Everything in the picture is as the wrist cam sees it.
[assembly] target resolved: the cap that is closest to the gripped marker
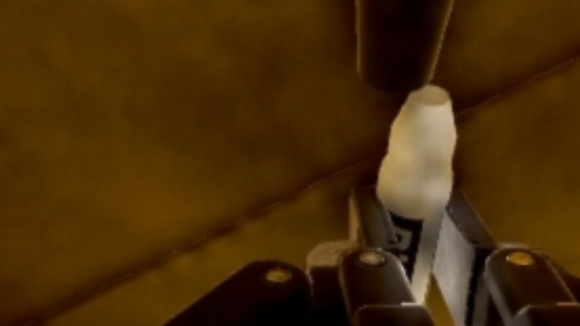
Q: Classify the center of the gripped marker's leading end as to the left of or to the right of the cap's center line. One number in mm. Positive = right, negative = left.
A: 8
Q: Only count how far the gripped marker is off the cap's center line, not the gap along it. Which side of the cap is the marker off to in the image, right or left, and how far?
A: Right, 8 mm
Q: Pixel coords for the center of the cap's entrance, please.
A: x=394, y=72
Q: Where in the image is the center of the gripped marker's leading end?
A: x=430, y=95
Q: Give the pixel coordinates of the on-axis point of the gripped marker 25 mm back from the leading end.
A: x=414, y=183
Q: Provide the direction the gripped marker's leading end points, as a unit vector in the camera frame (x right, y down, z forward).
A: [0.02, -0.75, -0.66]
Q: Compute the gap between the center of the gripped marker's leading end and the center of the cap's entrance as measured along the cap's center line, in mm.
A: 5
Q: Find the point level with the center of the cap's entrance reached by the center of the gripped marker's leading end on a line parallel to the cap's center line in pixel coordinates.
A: x=434, y=73
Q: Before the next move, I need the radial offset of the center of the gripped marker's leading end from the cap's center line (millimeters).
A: 8
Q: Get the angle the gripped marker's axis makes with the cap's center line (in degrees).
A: 1
